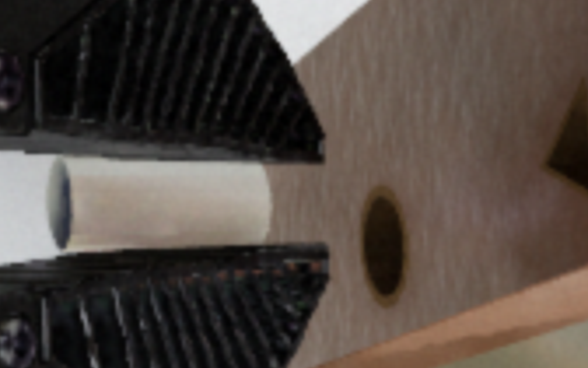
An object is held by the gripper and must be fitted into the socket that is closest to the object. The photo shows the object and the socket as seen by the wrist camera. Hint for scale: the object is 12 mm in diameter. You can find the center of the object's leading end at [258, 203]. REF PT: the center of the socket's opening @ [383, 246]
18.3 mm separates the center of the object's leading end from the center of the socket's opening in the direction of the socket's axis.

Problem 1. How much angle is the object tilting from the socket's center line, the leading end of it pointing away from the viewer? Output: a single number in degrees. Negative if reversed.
+1
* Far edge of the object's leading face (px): [243, 204]
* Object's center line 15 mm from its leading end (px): [141, 203]
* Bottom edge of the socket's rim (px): [385, 296]
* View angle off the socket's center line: 67°
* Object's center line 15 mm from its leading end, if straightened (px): [141, 205]
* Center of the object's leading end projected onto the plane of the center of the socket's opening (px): [387, 200]
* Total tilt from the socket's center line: 1°
